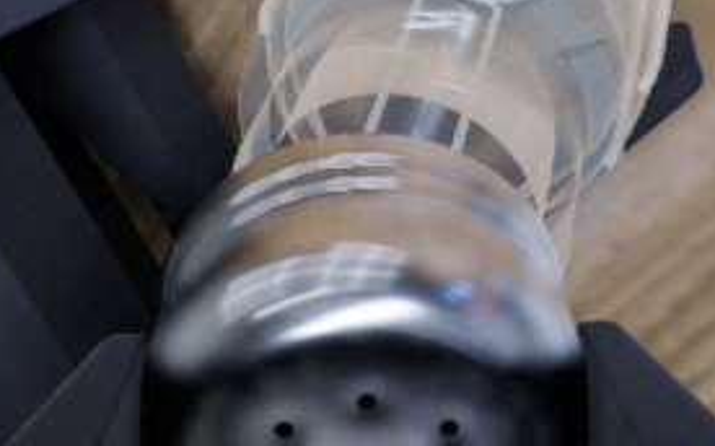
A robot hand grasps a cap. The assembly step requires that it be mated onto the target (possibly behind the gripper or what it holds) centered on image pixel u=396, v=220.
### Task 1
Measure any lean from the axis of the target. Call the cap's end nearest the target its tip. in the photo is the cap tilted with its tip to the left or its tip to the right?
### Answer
left

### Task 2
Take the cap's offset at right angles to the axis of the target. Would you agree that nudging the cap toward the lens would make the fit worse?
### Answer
No

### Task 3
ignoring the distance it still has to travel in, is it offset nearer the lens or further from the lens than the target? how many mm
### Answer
further from the lens, 4 mm
